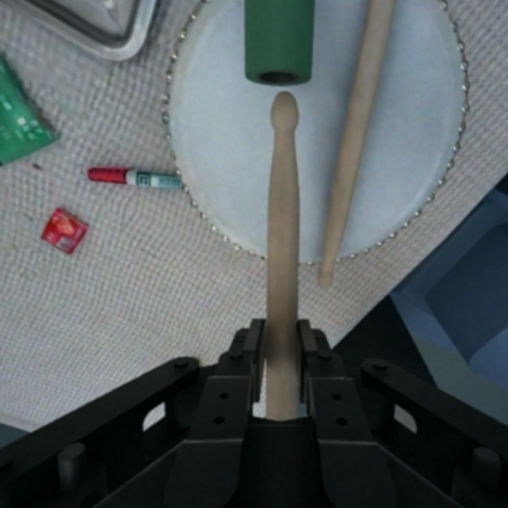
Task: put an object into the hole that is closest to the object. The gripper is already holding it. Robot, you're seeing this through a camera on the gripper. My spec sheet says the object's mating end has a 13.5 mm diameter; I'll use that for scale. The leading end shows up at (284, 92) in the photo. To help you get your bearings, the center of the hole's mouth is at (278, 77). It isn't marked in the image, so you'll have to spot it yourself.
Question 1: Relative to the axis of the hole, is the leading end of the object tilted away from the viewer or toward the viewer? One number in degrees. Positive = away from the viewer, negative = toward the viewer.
12
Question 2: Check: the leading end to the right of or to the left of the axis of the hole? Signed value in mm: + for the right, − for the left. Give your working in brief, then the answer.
Leading end at (284, 92), hole at (278, 77)
Gap along the axis ≈ 6.0 mm
Pushed straight in, it lands at (285, 78)
Its miss has a component of 7.0 px to the right
Scale that way ≈ 2.17 px/mm
Offset = 7.0 / 2.17 = 3.2 mm
Final answer: 3.2
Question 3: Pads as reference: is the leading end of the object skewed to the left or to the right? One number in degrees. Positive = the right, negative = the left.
0
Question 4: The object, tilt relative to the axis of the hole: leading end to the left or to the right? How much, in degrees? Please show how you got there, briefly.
Leading end at (284, 92)
50 mm back along its center line: (283, 200)
If it were straight, that would be at (282, 200)
The difference has a component of 1.4 px to the right
At about 2.02 px/mm, that's 1.4 / 2.02 = 0.7 mm
Its rear end leans asin(0.7 / 50) = 1° that way, so its leading end points to the left
Final answer: Left, 1°
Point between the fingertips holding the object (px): (280, 343)
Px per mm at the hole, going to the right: 2.2
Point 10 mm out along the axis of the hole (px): (277, 101)
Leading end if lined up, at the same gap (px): (277, 92)
